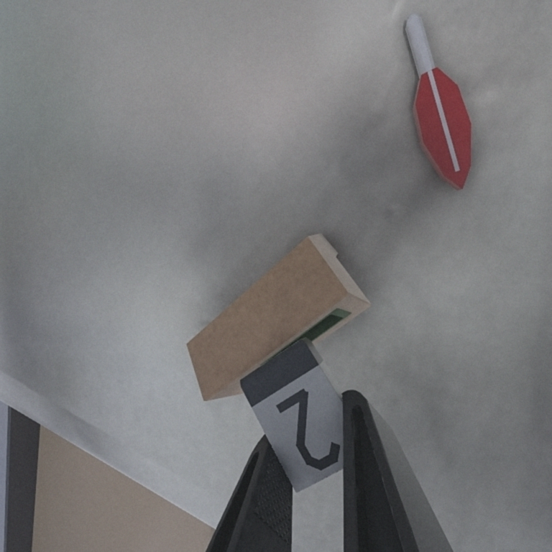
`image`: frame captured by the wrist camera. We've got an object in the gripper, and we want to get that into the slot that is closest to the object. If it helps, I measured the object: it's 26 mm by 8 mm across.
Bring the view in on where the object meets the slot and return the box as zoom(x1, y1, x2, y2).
zoom(90, 280, 360, 550)
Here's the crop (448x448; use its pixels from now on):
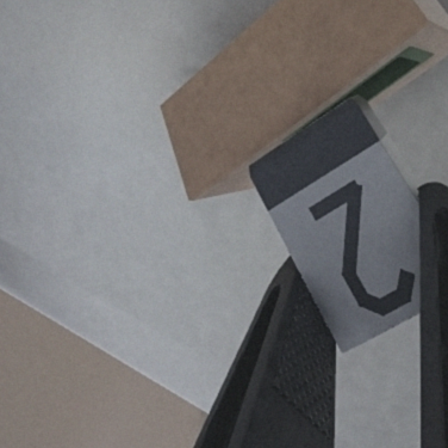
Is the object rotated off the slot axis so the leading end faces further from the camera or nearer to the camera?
nearer
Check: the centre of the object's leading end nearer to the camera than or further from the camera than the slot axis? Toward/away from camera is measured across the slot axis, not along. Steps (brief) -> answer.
Leading end at (303, 129), slot at (358, 97)
Gap along the axis ≈ 4.6 mm
Pushed straight in, it lands at (294, 108)
Its miss has a component of 20.6 px nearer to the camera
Scale that way ≈ 1.35 px/mm
Offset = 20.6 / 1.35 = 15.3 mm
Answer: nearer
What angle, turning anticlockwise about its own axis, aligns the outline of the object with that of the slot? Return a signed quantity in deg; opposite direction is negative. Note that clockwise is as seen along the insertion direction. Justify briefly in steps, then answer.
Across its leading end, its midline runs from (253, 162) to (356, 94)
Matched to the slot, that would run from (258, 160) to (353, 95)
So it's rolled about 8° clockwise
Answer: 8
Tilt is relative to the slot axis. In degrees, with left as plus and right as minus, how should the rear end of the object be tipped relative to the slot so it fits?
+4°
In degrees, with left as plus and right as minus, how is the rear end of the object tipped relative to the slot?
-4°
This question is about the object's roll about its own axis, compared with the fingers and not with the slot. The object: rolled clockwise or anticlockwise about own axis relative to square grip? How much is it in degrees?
clockwise, 7°
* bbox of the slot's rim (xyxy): [294, 56, 421, 133]
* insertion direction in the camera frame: [-0.43, -0.75, 0.50]
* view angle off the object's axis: 87°
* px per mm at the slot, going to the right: 4.3
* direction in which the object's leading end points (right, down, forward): [-0.52, -0.80, 0.29]
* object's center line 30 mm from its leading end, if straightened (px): (381, 296)
